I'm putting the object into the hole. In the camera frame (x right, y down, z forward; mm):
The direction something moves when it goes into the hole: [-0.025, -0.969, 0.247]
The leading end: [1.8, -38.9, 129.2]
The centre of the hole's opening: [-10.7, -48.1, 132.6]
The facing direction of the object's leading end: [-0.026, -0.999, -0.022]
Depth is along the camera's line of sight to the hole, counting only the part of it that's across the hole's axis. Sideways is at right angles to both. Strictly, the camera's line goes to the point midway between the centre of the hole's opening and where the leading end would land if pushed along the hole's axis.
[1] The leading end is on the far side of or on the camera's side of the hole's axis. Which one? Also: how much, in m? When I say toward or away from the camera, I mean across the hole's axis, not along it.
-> Camera's side, 0.0014 m
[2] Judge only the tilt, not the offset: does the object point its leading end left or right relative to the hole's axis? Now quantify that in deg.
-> 0°
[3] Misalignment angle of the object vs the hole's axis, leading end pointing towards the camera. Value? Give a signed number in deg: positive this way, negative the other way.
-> +16
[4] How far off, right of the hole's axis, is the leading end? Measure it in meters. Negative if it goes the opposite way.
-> +0.0123
